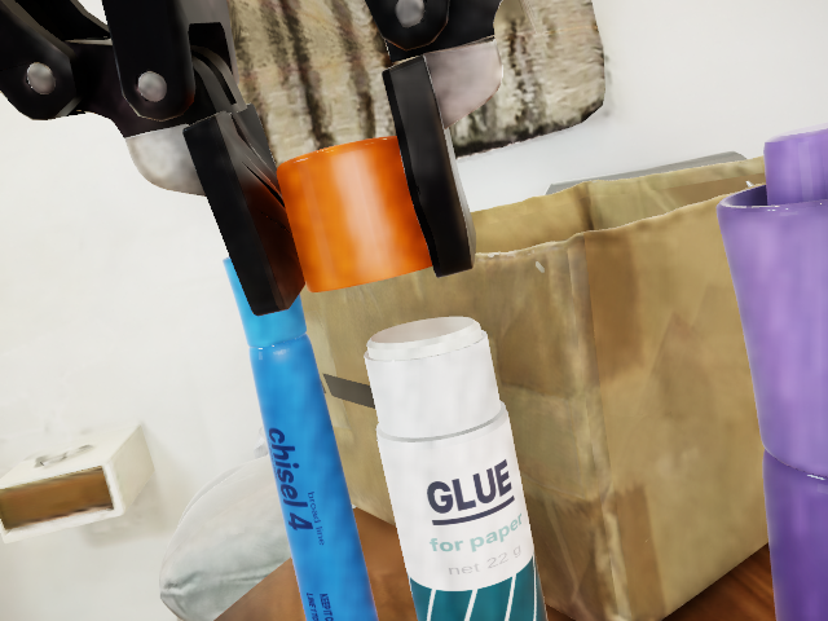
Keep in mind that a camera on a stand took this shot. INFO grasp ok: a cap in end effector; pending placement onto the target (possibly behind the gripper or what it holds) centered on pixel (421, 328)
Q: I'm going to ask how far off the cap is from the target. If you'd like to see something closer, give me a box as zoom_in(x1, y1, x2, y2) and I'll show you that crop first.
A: zoom_in(250, 80, 550, 380)
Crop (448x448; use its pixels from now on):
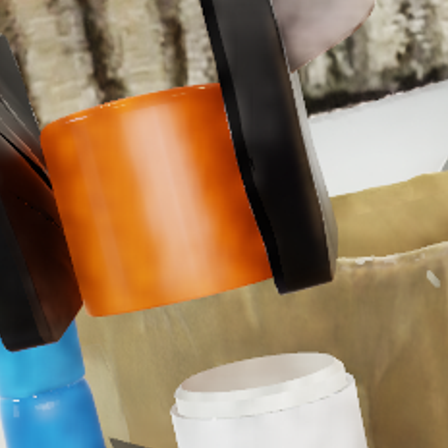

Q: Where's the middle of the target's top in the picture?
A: [255, 370]

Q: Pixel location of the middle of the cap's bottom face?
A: [187, 292]

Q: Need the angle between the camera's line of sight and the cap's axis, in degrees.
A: 86

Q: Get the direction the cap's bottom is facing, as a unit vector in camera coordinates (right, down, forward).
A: [0.22, 0.97, 0.13]

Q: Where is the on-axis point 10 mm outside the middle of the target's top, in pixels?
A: [241, 297]

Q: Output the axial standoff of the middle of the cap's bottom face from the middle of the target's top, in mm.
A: 11.7

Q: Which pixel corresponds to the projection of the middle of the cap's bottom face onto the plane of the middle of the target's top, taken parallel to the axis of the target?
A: [205, 376]

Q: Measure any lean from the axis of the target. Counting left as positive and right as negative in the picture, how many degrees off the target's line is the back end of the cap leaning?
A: 2°

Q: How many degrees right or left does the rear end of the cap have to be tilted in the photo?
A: 2° right.

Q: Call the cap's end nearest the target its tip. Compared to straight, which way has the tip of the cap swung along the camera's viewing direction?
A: Toward the camera

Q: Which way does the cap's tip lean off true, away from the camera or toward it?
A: Toward
